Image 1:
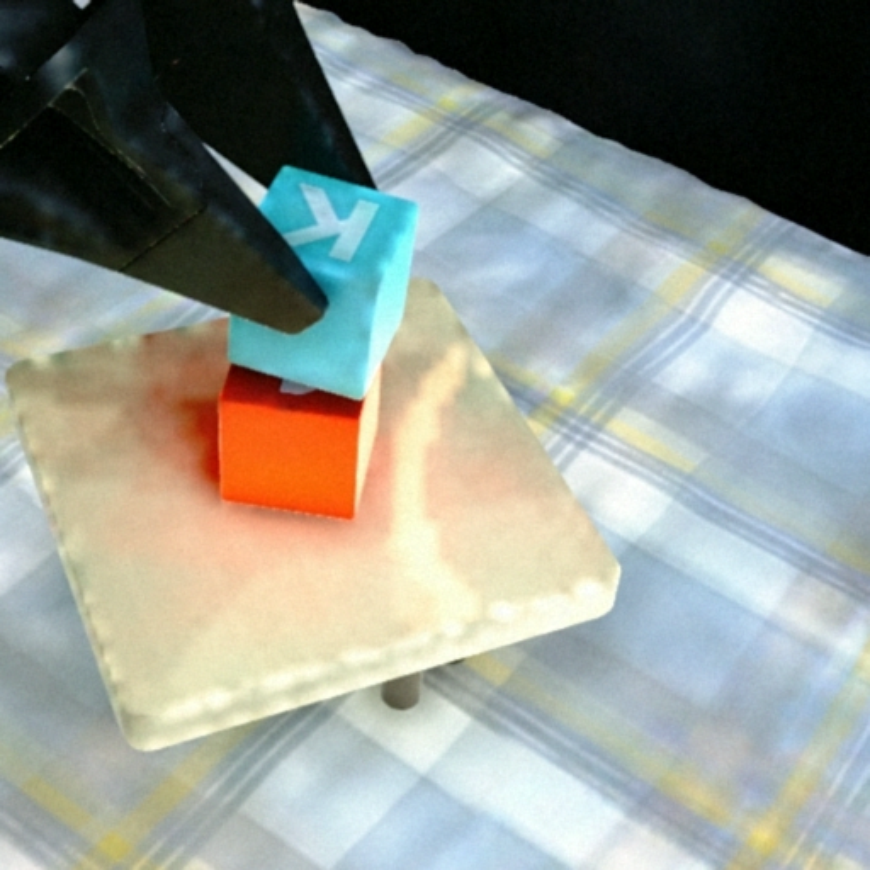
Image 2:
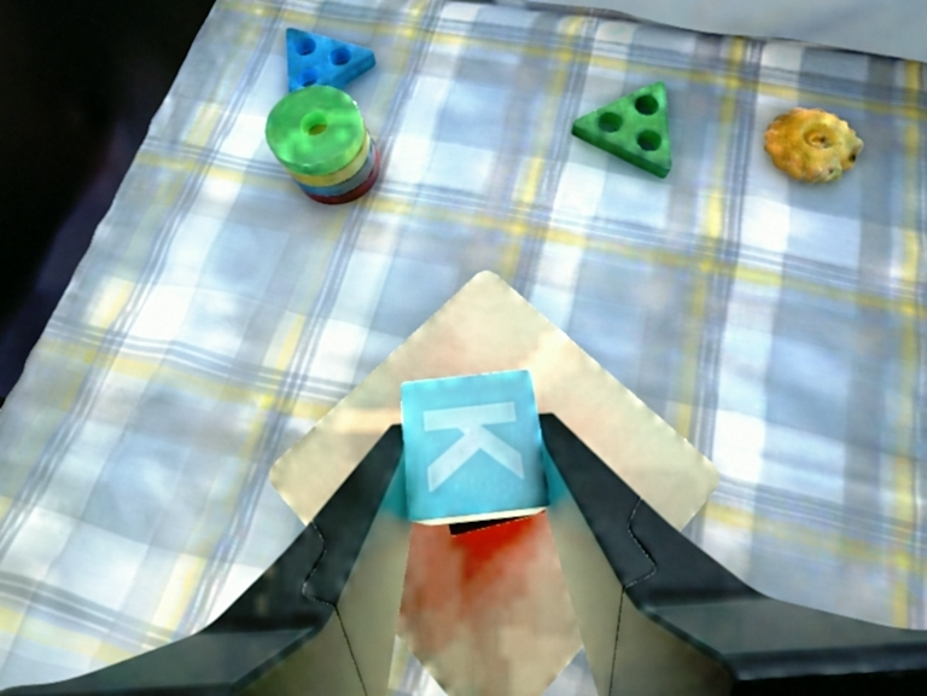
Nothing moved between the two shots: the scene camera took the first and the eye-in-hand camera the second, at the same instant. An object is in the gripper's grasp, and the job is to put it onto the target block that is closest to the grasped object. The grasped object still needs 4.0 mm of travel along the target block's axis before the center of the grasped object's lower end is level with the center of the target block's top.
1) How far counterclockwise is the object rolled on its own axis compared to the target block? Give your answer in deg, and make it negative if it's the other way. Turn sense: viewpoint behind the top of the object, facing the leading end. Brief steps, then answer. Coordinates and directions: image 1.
Across its leading end, its midline runs from (250, 319) to (383, 358)
Matched to the target block, that would run from (247, 325) to (385, 351)
So it's rolled about 8° clockwise
=> -8
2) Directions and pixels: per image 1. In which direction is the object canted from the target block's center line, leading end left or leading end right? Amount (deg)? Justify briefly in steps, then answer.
Leading end at (316, 338)
30 mm back along its center line: (328, 224)
If it were straight, that would be at (320, 222)
The difference has a component of 8.7 px right
At about 5.14 px/mm, that's 8.7 / 5.14 = 1.7 mm
Its top leans asin(1.7 / 30) = 3° that way, so its leading end points left
=> 3° left
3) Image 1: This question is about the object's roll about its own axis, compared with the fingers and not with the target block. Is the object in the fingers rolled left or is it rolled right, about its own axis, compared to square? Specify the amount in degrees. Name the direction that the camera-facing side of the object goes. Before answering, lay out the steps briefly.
Across its leading end, its midline runs from (250, 319) to (383, 358)
Square in the fingers, that would run from (251, 318) to (382, 359)
So it's rolled about 2° right
=> 2° right
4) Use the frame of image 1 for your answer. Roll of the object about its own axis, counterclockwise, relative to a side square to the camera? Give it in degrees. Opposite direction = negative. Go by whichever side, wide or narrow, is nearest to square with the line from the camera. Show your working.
Across its leading end, its midline runs from (250, 319) to (383, 358)
Square to the camera, that would run from (246, 331) to (386, 346)
So it's rolled about 15° clockwise
=> -15
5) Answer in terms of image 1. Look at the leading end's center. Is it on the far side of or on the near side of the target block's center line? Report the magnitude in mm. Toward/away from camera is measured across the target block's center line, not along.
3.0 mm to the far side
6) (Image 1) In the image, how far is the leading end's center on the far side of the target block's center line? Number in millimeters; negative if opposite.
+3.0
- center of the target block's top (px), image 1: (302, 362)
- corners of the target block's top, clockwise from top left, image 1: (248, 307), (384, 326), (360, 420), (216, 399)
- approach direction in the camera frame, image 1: [-0.07, 0.71, 0.70]
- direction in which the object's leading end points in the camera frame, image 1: [-0.13, 0.70, 0.70]
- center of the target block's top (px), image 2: (491, 468)
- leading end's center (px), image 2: (476, 461)
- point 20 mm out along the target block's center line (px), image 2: (491, 461)
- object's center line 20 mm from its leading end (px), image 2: (473, 449)
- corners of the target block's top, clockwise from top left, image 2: (426, 428), (528, 402), (559, 509), (450, 538)
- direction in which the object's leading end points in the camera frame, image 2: [0.05, 0.35, 0.93]
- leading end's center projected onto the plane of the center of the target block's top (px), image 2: (476, 462)
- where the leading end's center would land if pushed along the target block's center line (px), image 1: (316, 353)
